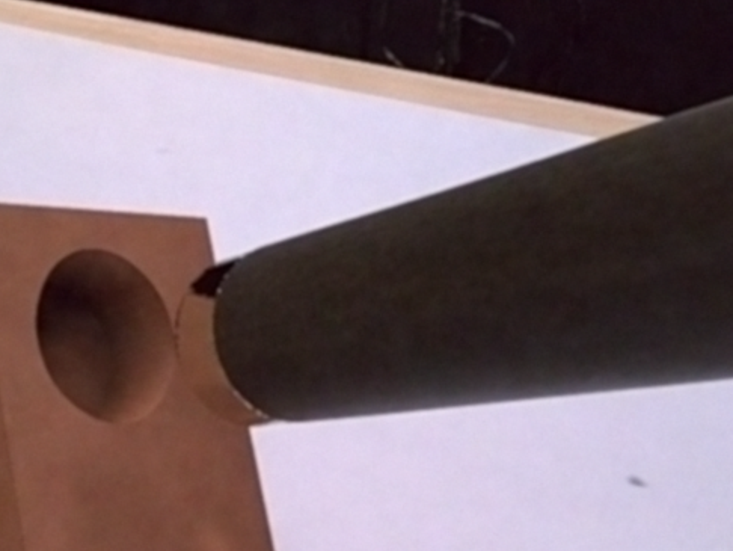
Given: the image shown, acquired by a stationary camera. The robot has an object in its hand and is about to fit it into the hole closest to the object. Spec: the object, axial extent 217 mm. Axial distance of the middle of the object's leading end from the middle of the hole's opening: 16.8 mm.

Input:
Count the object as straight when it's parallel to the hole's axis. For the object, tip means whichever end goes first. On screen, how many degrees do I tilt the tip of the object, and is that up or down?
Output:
3°, down
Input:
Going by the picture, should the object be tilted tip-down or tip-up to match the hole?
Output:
tip-down
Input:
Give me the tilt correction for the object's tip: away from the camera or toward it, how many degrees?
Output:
Toward the camera, 14°
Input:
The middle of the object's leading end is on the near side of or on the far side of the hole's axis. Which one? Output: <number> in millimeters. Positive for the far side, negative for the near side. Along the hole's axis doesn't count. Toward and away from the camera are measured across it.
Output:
2
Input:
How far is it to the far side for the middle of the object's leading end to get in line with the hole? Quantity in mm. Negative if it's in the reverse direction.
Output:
-2
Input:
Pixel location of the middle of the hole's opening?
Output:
(108, 334)
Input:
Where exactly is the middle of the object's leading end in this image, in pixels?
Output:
(240, 341)
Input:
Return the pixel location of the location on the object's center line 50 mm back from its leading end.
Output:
(582, 253)
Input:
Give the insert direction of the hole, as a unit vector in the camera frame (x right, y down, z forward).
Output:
[-0.71, 0.30, 0.64]
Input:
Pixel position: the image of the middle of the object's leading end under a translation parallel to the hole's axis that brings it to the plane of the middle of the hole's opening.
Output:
(140, 379)
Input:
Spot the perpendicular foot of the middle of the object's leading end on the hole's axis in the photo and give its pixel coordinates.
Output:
(207, 293)
